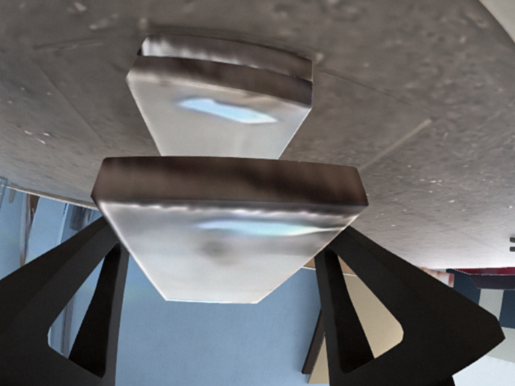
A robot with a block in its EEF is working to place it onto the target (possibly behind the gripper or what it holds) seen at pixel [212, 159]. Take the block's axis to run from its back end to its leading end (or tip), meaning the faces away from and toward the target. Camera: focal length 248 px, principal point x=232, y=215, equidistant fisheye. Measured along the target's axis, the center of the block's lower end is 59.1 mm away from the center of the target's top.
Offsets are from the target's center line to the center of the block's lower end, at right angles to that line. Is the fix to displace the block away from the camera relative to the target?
Yes

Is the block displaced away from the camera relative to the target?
No

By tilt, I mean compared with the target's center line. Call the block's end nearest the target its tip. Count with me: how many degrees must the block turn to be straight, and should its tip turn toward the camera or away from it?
21 degrees, toward the camera.

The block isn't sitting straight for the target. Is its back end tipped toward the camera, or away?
Toward

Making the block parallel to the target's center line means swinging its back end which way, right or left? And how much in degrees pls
9° left

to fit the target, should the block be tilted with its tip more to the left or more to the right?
right
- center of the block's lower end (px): x=217, y=253
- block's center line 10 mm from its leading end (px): x=217, y=271
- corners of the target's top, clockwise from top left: x=118, y=75, x=313, y=109, x=252, y=197, x=173, y=181
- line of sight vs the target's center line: 69°
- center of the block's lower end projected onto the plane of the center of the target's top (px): x=237, y=154
